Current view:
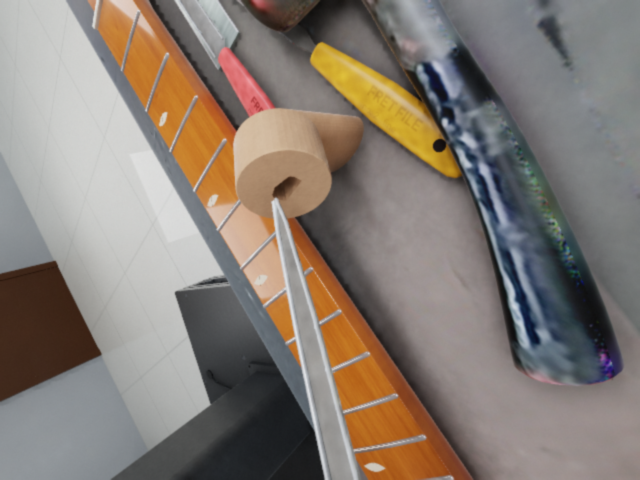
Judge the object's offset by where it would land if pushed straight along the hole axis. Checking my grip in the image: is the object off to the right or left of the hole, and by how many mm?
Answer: Left, 4 mm

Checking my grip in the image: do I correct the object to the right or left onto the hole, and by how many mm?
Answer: Right, 4 mm

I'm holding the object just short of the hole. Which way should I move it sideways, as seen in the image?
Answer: Right.

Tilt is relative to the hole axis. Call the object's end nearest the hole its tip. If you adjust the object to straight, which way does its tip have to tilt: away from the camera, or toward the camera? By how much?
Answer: Away from the camera, 3.2 degrees

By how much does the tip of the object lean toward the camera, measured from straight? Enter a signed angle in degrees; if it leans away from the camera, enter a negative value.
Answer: 3.2°

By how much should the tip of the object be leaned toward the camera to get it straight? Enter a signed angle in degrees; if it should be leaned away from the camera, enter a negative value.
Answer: -3.2°

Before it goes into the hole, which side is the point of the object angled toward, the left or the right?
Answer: It's angled toward the left.

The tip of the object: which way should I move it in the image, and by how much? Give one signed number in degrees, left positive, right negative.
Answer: -3.9°

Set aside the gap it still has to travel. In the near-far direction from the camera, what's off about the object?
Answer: It's too near the camera.
